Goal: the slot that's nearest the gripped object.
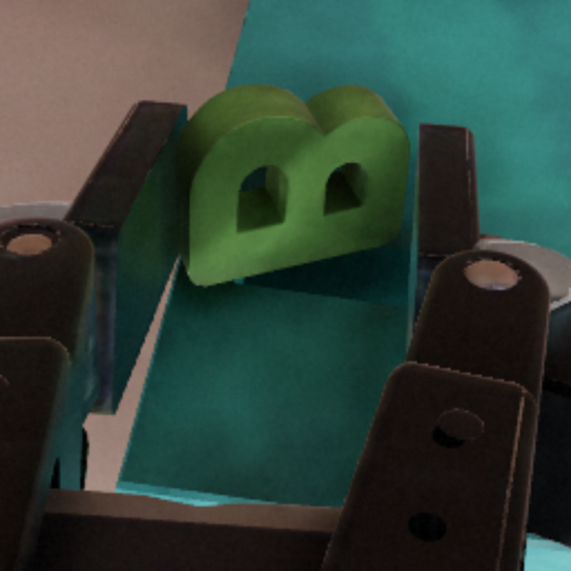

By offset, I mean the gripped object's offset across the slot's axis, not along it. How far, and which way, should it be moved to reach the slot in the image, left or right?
9 mm right
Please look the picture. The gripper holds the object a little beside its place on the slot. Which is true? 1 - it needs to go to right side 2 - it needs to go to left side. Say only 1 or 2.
1
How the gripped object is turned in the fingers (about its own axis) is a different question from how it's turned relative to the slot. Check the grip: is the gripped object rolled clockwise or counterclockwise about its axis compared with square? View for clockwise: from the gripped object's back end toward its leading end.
Counterclockwise
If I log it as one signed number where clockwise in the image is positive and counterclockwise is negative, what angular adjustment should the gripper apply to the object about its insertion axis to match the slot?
28°
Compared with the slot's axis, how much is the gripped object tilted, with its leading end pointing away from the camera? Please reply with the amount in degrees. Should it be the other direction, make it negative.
-15
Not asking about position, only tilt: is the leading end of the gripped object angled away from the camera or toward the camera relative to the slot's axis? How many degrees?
Toward, 15°
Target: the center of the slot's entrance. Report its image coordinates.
(353, 270)
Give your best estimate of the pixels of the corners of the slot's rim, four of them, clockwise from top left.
(246, 228), (467, 258), (465, 315), (233, 283)
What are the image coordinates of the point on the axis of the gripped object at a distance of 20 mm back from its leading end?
(299, 124)
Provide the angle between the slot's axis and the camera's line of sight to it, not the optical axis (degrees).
34°
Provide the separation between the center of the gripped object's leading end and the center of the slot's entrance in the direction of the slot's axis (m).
0.004 m
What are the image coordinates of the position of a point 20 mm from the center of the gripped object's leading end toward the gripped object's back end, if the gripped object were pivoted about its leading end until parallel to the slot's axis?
(296, 152)
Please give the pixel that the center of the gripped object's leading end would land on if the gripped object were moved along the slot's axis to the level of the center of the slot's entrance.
(286, 262)
